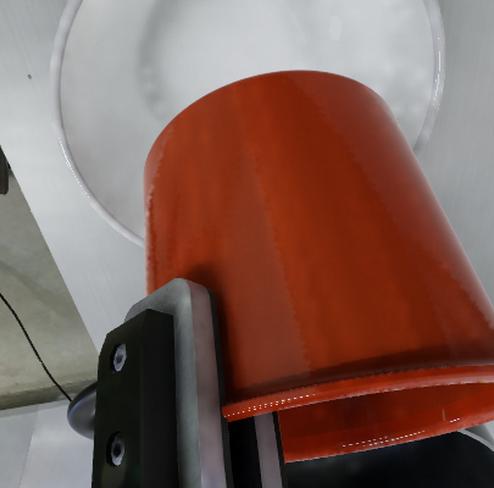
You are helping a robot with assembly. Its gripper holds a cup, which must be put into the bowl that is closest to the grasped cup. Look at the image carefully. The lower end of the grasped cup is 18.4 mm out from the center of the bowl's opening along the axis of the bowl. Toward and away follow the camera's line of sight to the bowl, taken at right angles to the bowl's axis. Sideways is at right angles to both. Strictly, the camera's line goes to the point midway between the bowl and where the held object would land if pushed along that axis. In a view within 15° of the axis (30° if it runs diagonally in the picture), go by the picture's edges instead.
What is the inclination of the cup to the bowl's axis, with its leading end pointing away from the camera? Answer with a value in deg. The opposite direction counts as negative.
-21
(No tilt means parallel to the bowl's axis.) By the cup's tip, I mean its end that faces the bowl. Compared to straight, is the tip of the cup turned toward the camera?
Yes
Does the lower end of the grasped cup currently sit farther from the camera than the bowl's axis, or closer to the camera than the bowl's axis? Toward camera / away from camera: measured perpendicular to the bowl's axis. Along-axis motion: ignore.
Farther
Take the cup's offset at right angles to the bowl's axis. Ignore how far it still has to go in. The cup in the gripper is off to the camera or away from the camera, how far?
Away from the camera, 9 mm.
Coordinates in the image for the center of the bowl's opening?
(249, 121)
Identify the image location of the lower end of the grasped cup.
(267, 169)
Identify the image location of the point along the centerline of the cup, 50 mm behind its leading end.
(303, 315)
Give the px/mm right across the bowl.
3.0
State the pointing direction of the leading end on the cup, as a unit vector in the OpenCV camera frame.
[-0.12, -0.85, 0.52]
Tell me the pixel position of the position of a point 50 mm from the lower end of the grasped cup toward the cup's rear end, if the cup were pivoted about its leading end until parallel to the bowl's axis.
(305, 270)
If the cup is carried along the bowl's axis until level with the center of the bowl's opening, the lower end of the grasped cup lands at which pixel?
(258, 144)
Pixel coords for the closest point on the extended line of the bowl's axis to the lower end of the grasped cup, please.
(258, 144)
